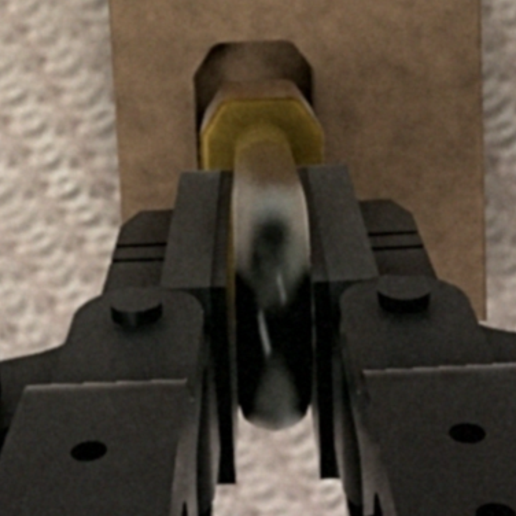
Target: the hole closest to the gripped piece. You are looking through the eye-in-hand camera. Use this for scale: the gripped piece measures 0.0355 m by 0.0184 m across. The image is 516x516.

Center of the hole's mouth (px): (257, 148)
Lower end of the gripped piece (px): (260, 181)
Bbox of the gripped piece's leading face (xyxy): [205, 79, 314, 282]
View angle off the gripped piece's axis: 9.7 degrees

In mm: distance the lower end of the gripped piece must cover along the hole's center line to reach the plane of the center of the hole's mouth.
Hard to tell from nearly end-on: roughly 0 to 21 mm. A side view would help.

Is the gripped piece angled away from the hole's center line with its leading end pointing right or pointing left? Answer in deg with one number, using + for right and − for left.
0.6

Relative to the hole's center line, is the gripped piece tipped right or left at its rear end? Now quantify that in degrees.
Left, 0.6 degrees

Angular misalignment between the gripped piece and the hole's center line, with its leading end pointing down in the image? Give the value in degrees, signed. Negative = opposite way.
5.5

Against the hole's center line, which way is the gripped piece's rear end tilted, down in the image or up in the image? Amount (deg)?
Up, 5.5 degrees

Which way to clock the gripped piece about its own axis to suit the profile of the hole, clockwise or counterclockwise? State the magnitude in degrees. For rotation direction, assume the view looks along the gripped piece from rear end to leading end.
Counterclockwise, 1.4 degrees

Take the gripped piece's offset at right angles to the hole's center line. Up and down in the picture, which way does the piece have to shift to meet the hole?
Up

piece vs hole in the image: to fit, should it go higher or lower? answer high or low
high
